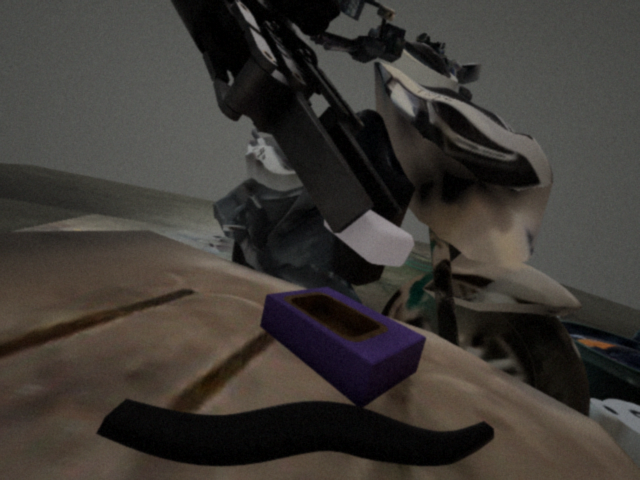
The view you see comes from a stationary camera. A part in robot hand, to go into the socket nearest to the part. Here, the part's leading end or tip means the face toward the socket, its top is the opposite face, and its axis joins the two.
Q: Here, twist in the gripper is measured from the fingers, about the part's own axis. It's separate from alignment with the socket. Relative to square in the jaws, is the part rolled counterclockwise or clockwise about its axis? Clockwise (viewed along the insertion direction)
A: Clockwise
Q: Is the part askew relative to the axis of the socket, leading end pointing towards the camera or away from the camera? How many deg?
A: 7.2 degrees away
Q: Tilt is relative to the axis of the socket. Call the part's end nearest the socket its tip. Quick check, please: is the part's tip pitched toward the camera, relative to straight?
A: No
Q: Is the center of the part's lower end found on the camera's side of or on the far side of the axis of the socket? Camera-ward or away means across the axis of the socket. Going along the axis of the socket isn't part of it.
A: Far side
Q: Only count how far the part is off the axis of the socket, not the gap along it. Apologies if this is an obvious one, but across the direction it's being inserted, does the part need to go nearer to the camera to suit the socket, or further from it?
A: nearer
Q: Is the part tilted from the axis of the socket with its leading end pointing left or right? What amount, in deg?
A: 12.7 degrees left
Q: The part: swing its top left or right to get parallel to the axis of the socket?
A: Left
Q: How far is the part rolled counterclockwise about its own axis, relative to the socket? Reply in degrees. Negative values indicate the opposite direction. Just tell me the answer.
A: -6.4
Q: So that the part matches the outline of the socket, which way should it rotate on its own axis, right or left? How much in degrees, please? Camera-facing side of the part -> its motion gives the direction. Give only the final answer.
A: 6.4 degrees right
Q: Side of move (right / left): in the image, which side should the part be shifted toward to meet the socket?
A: Left
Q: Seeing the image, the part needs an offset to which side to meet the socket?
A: The left
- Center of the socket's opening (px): (334, 312)
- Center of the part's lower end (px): (359, 245)
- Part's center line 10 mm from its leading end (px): (369, 227)
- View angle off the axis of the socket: 68.2 degrees
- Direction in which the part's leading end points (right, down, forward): [-0.40, 0.87, 0.30]
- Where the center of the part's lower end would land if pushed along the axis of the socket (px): (344, 309)
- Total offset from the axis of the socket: 8.4 mm
